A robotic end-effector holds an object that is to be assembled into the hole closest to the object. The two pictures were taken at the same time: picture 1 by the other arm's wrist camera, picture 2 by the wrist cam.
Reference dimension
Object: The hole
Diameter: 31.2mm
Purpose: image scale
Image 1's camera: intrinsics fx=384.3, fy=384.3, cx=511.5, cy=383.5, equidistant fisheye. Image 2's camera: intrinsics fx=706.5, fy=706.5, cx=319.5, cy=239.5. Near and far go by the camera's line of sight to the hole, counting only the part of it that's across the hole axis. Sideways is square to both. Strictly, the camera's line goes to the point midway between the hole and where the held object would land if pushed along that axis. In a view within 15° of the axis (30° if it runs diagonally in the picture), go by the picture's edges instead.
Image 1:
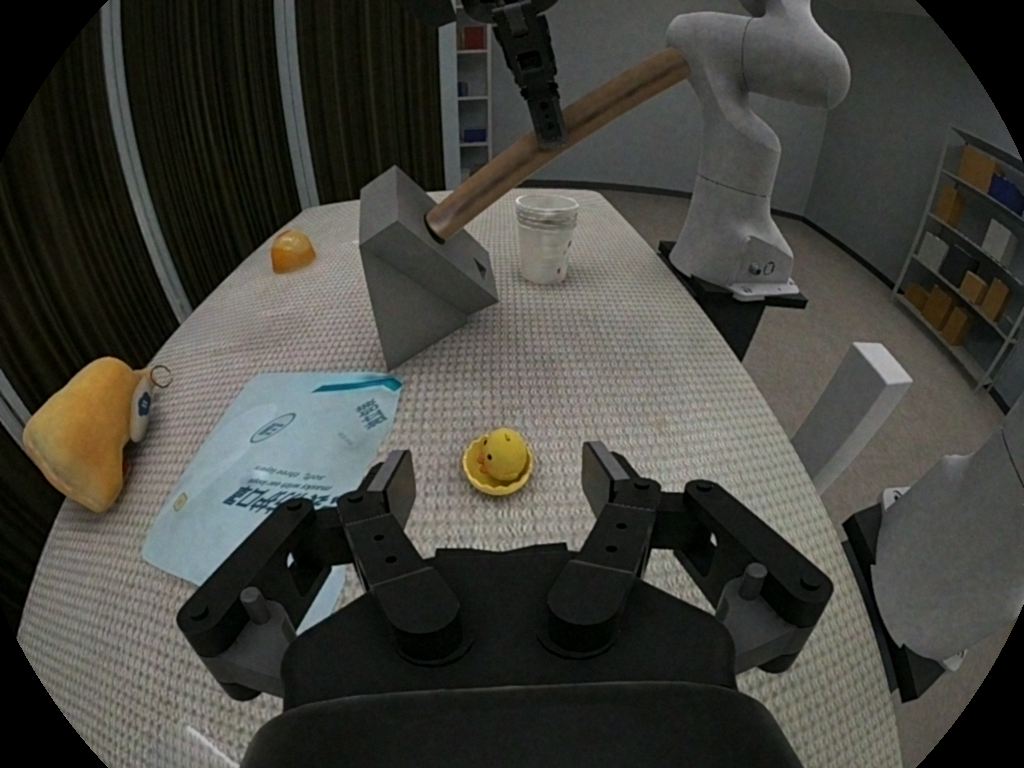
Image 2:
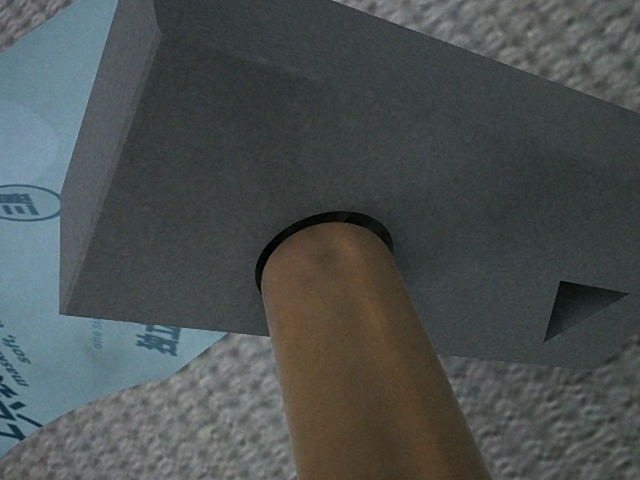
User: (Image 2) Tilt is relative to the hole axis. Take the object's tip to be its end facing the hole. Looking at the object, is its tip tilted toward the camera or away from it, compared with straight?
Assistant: away
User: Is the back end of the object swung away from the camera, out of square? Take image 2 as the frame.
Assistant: No
